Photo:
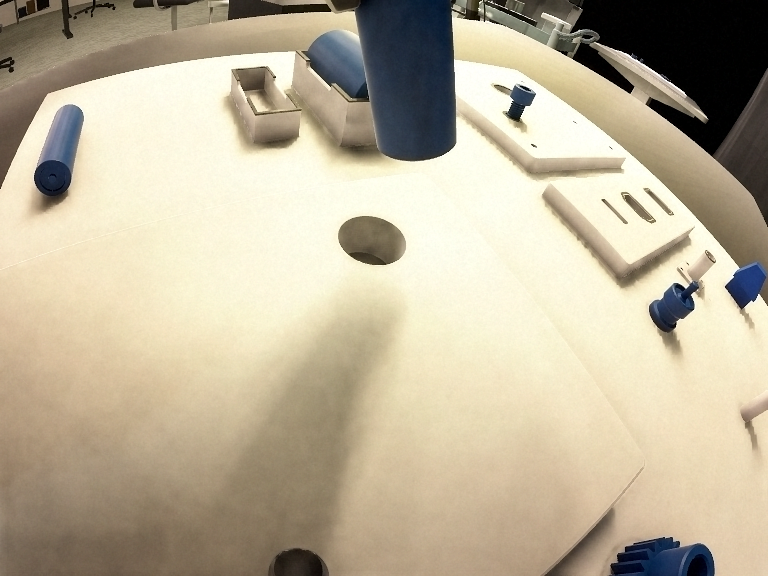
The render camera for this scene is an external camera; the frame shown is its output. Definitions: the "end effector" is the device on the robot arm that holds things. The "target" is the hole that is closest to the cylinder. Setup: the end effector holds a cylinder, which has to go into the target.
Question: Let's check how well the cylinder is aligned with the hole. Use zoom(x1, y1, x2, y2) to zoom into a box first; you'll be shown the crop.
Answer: zoom(270, 0, 630, 360)
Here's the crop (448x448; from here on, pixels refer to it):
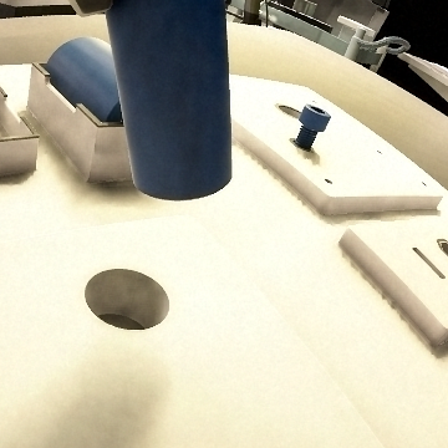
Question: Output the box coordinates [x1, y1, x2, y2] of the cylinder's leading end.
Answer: [133, 155, 232, 202]
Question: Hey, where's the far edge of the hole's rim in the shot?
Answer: [135, 270]
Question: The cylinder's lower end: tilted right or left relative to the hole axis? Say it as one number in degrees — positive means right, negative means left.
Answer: 19
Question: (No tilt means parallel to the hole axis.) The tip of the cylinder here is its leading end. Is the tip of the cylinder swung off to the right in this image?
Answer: Yes.
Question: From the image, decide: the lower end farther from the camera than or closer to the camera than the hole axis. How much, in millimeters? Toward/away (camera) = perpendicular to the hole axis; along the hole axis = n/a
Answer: Farther, 2.3 mm
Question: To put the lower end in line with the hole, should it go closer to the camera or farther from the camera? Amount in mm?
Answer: Closer, 2.3 mm
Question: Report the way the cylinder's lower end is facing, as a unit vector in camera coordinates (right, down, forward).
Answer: [0.13, 0.63, 0.77]
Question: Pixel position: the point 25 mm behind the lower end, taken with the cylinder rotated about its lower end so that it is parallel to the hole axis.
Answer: [229, 32]
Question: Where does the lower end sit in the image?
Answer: [182, 177]
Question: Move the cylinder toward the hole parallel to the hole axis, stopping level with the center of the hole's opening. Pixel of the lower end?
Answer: [146, 294]
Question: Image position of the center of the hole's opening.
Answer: [127, 297]
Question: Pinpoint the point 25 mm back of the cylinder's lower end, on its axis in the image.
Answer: [167, 26]
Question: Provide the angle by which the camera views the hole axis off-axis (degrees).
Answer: 47°
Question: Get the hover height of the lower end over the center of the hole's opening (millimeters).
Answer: 27.0 mm
